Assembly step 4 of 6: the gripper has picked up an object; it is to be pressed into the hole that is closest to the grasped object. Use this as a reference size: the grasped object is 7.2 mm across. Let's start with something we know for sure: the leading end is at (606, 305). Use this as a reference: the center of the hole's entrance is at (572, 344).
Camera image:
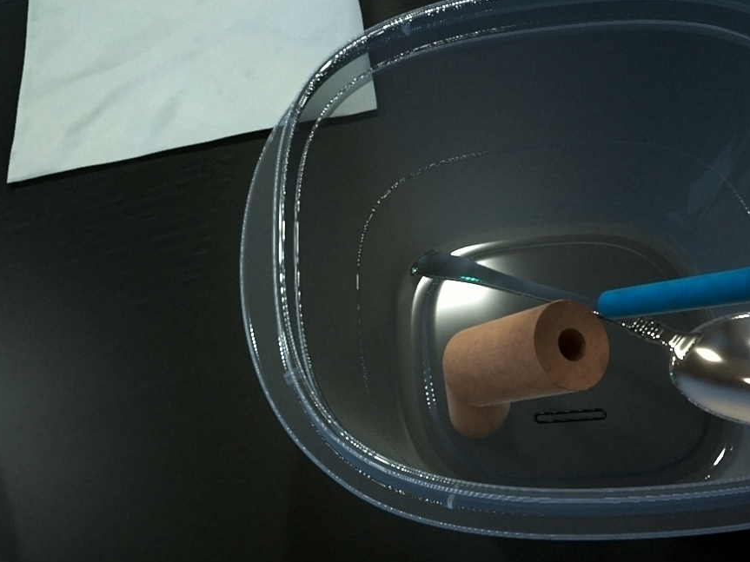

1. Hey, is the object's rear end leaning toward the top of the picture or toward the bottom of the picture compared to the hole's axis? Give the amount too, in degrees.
down, 5 deg
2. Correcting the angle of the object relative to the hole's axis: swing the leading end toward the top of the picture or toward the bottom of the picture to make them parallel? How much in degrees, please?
down, 5 deg
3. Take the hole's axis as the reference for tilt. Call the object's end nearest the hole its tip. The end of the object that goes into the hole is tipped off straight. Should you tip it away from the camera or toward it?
away
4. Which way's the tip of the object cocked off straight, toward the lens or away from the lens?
Toward
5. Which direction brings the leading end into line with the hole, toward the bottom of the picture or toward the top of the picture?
down
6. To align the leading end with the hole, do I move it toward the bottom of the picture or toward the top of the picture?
down
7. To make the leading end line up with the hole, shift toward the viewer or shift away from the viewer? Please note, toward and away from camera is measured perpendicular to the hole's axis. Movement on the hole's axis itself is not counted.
toward
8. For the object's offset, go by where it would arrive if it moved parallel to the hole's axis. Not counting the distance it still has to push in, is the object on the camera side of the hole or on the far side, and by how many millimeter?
On the far side, 7 mm.
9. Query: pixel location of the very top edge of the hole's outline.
(567, 328)
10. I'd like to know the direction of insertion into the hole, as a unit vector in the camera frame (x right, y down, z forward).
[-0.36, 0.22, 0.90]
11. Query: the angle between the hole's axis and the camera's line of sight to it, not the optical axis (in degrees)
39 deg
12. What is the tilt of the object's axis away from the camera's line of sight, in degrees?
44 deg
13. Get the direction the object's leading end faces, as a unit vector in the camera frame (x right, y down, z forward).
[-0.41, 0.13, 0.90]
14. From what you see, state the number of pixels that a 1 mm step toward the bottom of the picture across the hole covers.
4.0
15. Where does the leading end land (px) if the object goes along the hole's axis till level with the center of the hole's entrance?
(585, 311)
